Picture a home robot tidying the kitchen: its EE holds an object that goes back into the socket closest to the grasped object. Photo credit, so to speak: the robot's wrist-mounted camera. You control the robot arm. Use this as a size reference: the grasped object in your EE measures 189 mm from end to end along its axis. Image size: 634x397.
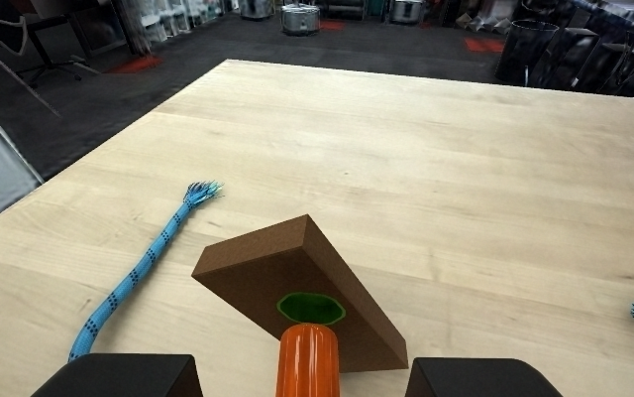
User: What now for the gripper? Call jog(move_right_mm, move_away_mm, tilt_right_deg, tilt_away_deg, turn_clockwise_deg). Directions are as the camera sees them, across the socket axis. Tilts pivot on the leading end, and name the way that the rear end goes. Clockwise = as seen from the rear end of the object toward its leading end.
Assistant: jog(-0.5, -3.6, -6, -1, 0)
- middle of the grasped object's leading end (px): (309, 330)
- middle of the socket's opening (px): (310, 310)
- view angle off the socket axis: 64°
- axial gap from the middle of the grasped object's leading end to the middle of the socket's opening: 9.6 mm
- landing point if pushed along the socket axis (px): (311, 313)
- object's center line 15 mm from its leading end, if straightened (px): (305, 361)
